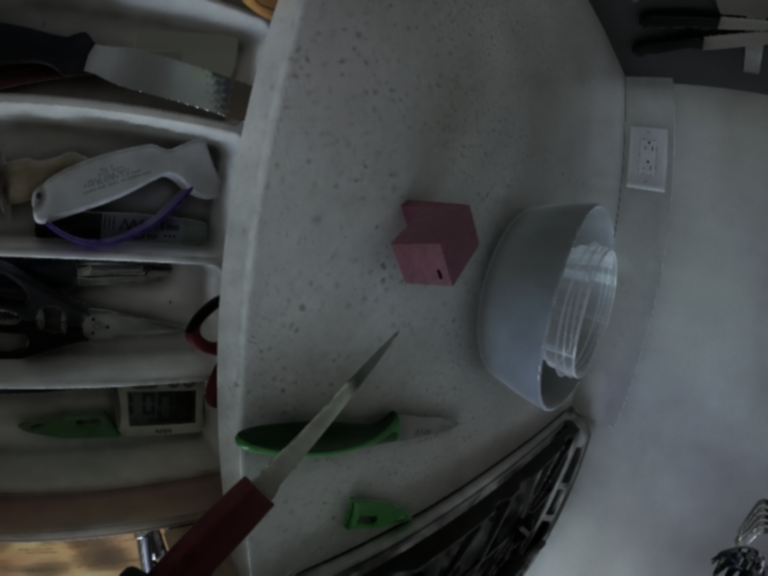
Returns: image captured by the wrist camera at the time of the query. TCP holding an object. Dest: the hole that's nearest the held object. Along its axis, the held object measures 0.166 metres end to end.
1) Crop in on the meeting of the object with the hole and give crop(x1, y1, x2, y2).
crop(340, 230, 520, 410)
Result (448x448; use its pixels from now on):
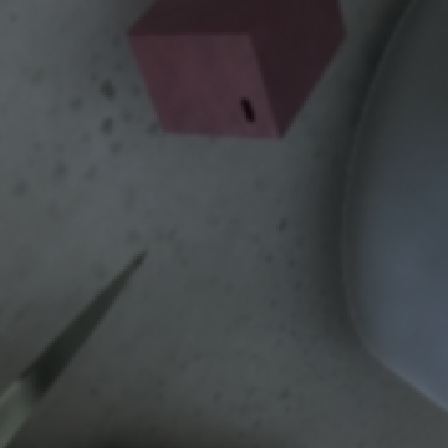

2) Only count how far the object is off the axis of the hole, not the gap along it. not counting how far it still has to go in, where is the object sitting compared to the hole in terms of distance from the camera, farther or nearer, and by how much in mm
farther, 4 mm

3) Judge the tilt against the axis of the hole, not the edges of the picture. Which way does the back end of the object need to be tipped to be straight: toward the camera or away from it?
The back end needs to be tipped toward the camera.

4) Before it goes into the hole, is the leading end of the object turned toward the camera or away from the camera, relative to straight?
toward

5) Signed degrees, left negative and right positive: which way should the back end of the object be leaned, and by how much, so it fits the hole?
+3°

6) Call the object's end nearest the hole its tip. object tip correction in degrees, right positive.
-3
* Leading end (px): (147, 249)
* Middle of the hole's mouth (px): (248, 110)
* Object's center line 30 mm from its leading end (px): (31, 388)
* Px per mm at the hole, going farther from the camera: 4.0
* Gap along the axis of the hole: 33 mm
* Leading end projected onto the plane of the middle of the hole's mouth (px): (237, 124)
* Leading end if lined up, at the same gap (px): (158, 237)
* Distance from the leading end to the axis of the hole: 4 mm
